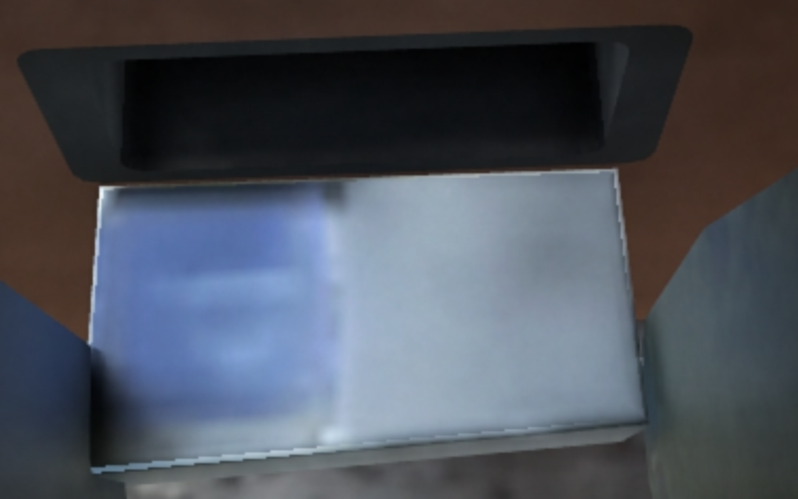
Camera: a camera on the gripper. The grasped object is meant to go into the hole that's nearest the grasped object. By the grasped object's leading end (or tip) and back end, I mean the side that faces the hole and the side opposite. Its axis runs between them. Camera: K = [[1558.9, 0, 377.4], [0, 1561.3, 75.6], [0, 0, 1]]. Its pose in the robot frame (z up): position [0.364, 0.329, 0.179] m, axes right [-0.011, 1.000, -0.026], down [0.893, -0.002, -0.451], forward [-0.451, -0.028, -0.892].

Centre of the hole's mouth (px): (359, 111)
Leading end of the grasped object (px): (361, 200)
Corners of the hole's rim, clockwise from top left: (77, 61), (632, 40), (603, 153), (124, 172)
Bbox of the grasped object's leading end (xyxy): [93, 163, 621, 233]
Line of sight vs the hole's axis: 64.4°
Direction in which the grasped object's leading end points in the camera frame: [-0.03, -0.95, 0.30]
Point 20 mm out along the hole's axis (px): (368, 442)
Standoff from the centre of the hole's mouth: 0.58 cm
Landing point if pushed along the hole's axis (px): (358, 111)
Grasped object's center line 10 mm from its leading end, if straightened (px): (365, 367)
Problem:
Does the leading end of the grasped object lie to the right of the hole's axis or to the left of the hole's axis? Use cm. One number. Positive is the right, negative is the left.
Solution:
0.00
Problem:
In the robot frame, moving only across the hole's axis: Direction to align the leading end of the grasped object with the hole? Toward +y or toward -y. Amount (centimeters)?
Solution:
0.00 cm
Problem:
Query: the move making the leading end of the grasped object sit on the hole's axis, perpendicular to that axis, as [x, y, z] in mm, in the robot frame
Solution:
[0.0, 0.0, 0.1]
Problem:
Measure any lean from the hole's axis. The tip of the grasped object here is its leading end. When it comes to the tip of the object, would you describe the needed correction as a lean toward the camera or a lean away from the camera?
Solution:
Away
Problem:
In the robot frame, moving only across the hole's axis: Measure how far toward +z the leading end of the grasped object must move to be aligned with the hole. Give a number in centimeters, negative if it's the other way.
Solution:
0.01
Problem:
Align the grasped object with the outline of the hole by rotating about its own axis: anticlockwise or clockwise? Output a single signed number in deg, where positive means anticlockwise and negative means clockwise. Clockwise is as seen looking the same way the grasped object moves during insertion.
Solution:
0.0
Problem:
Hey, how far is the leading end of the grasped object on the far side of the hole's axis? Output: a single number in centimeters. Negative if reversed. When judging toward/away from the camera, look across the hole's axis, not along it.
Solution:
0.01
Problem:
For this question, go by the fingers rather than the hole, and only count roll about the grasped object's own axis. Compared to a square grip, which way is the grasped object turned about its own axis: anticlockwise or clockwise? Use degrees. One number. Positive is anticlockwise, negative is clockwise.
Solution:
-0.2
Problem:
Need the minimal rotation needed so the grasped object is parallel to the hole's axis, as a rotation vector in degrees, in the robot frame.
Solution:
[0, -10, 0]
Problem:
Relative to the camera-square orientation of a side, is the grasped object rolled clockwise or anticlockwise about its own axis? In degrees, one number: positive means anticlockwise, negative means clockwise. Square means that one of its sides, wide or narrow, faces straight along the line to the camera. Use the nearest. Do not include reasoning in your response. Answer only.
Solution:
1.4
